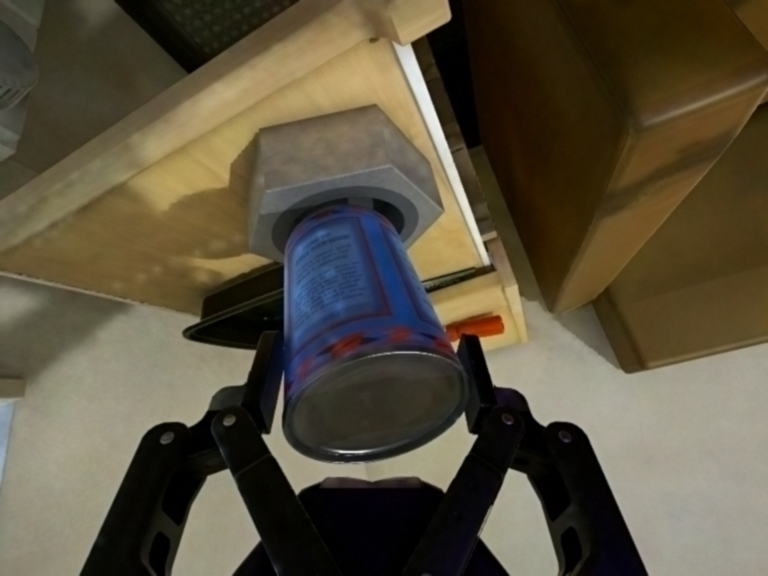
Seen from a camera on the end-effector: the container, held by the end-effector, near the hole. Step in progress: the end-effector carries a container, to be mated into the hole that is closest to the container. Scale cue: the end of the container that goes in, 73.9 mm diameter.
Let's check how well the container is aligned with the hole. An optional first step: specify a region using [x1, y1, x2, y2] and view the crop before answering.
[130, 170, 470, 510]
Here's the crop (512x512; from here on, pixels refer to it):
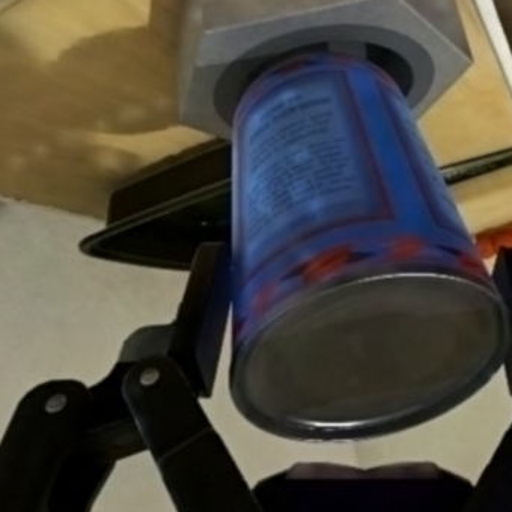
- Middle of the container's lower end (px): (323, 131)
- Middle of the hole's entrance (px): (327, 95)
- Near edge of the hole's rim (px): (319, 42)
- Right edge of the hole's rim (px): (413, 81)
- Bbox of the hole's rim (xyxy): [237, 40, 413, 135]
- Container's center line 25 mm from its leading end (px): (331, 167)
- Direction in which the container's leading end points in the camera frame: [-0.21, -0.62, 0.76]
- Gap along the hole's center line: 21.5 mm
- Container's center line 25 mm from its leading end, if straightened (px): (332, 186)
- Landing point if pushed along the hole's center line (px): (315, 88)
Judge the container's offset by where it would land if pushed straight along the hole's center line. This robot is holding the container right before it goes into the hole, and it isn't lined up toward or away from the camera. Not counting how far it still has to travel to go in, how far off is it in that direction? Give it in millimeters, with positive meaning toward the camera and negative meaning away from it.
+7.3 mm
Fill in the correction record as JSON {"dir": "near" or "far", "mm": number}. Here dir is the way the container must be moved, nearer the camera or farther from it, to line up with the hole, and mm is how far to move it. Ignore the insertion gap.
{"dir": "far", "mm": 7.3}
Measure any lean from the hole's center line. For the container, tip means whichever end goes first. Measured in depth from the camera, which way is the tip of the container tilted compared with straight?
Away from the camera
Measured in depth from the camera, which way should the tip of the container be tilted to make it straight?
Toward the camera
